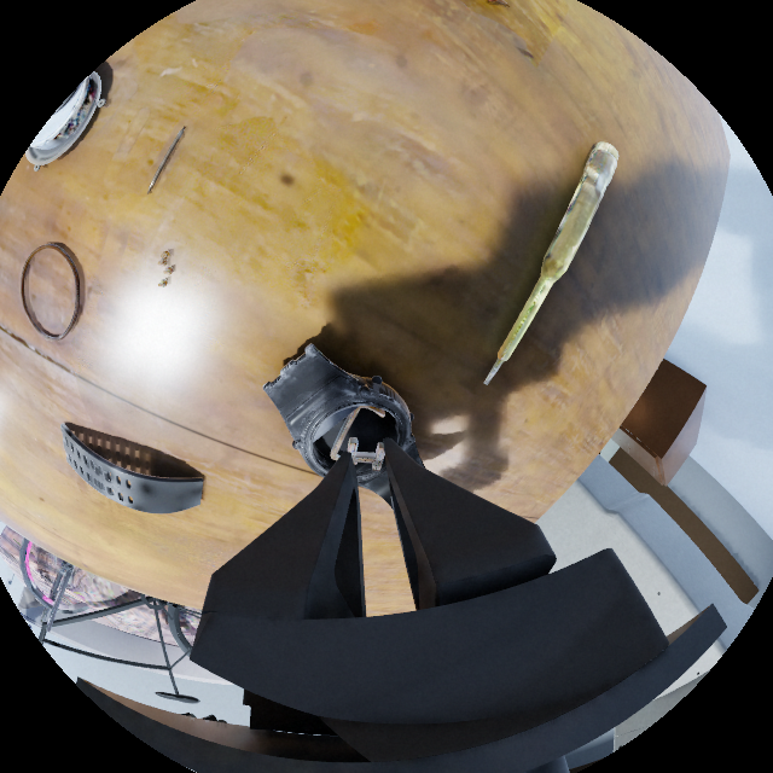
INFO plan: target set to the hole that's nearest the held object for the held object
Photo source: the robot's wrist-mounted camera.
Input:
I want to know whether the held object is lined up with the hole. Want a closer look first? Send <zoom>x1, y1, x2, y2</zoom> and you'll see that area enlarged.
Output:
<zoom>260, 370, 430, 540</zoom>
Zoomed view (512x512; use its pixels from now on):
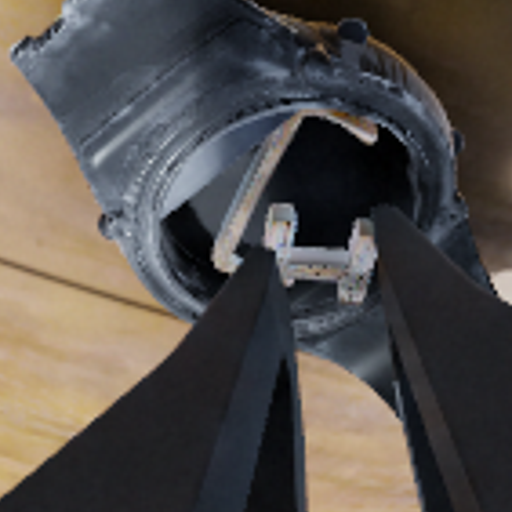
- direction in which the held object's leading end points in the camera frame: [-0.12, -0.50, 0.86]
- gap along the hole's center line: 5 mm

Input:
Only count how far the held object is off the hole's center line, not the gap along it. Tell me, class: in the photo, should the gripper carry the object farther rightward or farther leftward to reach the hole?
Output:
It should carry it farther leftward.

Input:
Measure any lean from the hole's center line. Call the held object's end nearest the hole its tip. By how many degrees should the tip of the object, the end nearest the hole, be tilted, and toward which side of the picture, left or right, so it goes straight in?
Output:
9° to the left

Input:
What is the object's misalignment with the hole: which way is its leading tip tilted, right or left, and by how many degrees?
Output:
Right, 9 degrees
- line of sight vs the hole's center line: 42°
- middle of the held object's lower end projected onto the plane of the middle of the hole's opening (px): [308, 221]
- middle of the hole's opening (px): [295, 224]
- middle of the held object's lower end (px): [317, 247]
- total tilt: 10°
